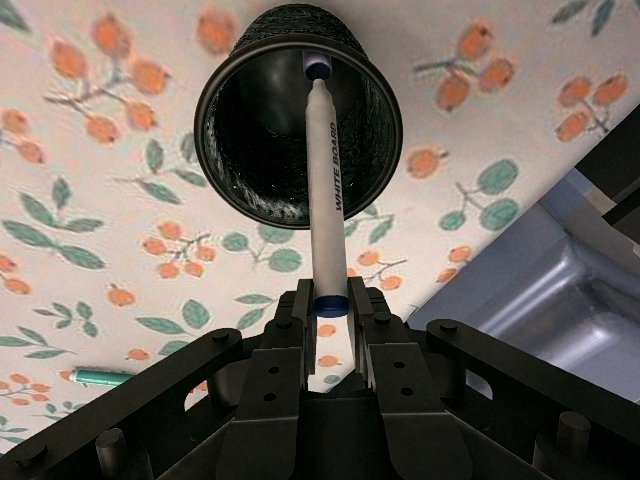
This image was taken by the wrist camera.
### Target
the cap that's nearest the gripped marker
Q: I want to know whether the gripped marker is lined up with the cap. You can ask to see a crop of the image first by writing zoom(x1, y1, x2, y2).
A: zoom(270, 30, 370, 130)
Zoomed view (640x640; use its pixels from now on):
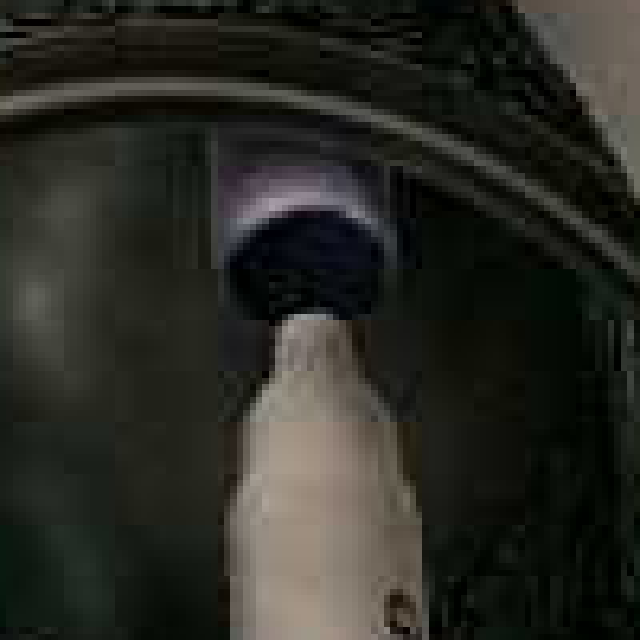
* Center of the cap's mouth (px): (306, 275)
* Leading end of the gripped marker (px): (309, 293)
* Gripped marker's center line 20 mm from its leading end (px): (319, 464)
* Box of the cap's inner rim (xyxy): [229, 216, 384, 330]
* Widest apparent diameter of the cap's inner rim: 156 px
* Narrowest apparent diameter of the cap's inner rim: 113 px
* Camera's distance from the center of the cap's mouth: 22.6 cm
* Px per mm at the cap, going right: 11.6
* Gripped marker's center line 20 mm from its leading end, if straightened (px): (324, 490)
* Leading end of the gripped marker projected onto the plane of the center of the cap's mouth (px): (307, 259)
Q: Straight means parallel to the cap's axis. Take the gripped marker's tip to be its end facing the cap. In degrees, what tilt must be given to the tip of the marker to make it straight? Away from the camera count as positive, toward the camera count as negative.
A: -9°
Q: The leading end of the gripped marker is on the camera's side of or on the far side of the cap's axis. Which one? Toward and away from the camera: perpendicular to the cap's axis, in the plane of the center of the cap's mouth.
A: Camera's side
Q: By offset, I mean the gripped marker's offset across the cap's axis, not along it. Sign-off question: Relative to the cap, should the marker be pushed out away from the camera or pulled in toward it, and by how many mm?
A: Out away from the camera, 1.8 mm
